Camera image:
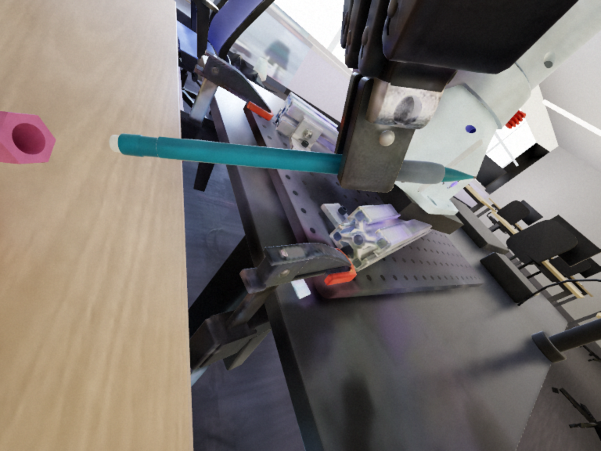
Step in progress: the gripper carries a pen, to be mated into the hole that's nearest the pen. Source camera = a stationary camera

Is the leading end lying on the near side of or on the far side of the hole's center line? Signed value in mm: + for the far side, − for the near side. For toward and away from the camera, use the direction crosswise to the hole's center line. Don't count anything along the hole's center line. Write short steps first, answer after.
Leading end at x=113, y=143, hole at x=29, y=139
Gap along the axis ≈ 34.1 mm
Pushed straight in, it lands at x=28, y=134
Its miss has a component of 0.9 px to the near side
Scale that way ≈ 2.87 px/mm
Offset = 0.9 / 2.87 = 0.3 mm
Final answer: -0.3
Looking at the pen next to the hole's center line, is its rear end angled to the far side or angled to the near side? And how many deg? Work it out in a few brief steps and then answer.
If it were straight, the pen would be seen about 51° from end-on
It's seen about 59° from end-on
Its rear end leans 59 - 51 = 8° to the far side, so its leading end points to the near side
Final answer: far side, 8°
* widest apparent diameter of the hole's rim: 36 px
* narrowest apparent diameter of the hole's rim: 28 px
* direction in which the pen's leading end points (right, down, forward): [-0.99, -0.07, -0.11]
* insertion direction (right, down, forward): [-0.99, -0.11, 0.03]
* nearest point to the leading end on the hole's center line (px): x=114, y=147
